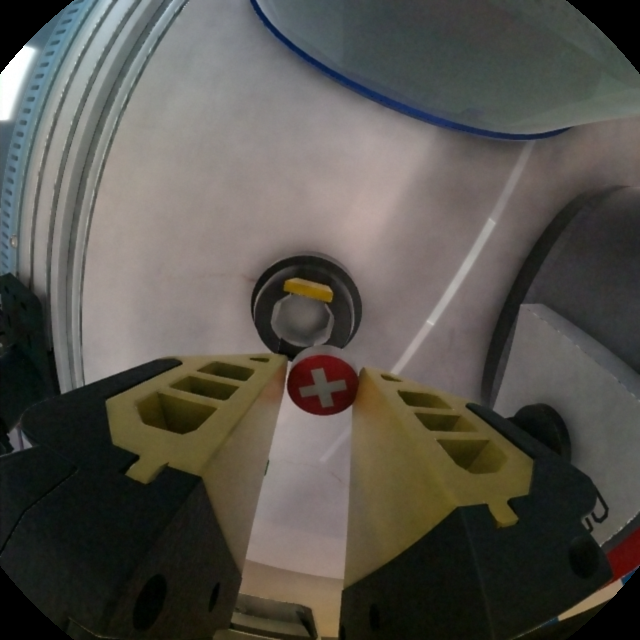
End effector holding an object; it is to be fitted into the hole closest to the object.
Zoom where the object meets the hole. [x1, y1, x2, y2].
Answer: [250, 230, 440, 420]
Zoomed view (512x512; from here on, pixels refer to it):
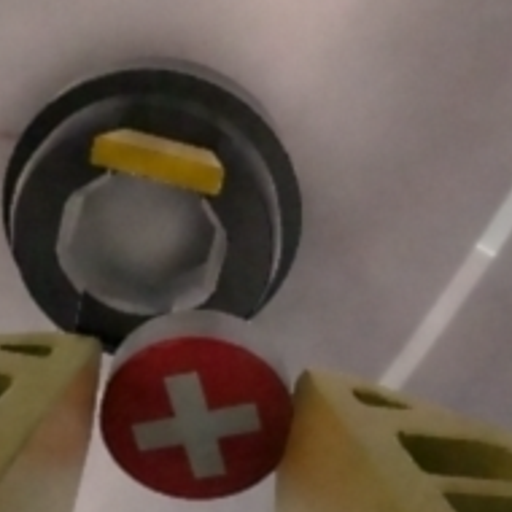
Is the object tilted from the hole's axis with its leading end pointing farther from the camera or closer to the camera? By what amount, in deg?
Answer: farther, 3 degrees
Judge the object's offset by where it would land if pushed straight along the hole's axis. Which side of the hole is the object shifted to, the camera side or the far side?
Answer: The far side, 0.8 mm.
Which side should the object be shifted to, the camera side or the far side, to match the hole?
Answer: The camera side, 0.8 mm.
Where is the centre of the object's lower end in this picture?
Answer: (198, 390)
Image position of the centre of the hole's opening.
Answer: (138, 259)
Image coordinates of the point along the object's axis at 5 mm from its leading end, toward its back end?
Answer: (197, 413)
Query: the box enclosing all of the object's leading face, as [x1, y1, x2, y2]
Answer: [108, 308, 289, 462]
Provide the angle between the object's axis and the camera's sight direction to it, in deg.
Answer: 32 degrees
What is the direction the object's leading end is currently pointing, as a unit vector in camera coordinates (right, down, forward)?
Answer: [0.05, -0.35, 0.94]
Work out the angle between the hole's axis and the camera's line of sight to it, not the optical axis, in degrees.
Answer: 26 degrees
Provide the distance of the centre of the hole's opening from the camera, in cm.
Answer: 11.7 cm
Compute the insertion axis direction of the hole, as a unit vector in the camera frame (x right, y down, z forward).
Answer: [0.06, -0.40, 0.92]
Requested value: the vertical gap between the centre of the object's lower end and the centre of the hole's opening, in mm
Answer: 31.0 mm
